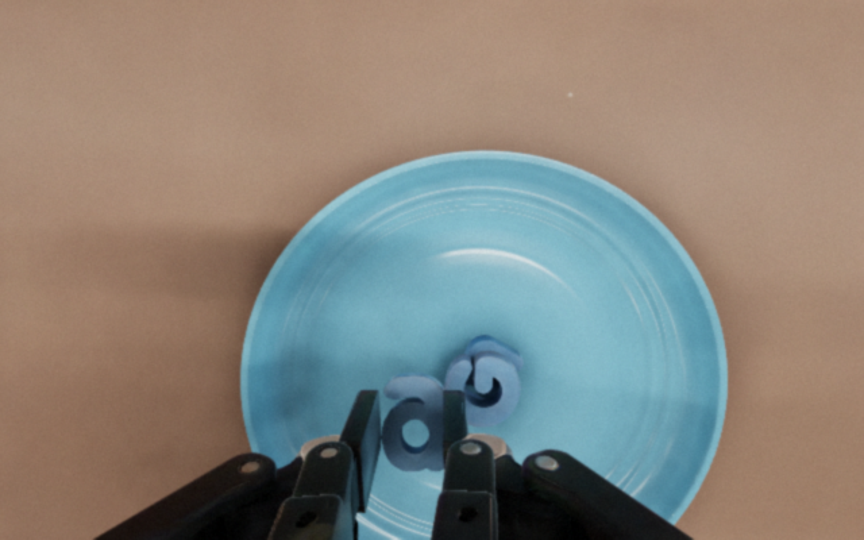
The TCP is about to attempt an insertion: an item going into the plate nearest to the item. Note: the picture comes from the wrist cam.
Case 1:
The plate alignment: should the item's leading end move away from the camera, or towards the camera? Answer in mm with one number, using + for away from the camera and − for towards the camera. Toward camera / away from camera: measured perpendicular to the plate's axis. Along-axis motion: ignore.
+1.2

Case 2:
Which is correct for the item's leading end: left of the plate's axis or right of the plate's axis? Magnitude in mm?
Left, 24.6 mm

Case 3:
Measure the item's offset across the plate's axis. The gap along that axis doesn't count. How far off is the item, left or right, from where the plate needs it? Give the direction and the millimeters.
24.6 mm left

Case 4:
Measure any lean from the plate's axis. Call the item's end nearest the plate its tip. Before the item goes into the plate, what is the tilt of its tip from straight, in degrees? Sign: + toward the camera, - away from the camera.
-14°

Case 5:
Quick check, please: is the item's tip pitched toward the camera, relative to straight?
No

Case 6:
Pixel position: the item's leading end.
(416, 418)

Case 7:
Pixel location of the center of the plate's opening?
(478, 397)

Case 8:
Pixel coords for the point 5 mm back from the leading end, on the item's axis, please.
(415, 421)

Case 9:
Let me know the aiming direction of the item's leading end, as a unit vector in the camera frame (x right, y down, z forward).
[0.03, 0.10, 0.99]

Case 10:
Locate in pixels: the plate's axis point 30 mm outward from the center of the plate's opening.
(485, 435)

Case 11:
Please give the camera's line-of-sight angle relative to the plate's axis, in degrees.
25°

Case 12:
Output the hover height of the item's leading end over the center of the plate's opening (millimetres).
18.7 mm

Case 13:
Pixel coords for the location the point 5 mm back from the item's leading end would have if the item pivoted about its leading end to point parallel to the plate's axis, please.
(415, 424)

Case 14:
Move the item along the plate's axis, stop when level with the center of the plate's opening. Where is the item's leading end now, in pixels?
(418, 396)
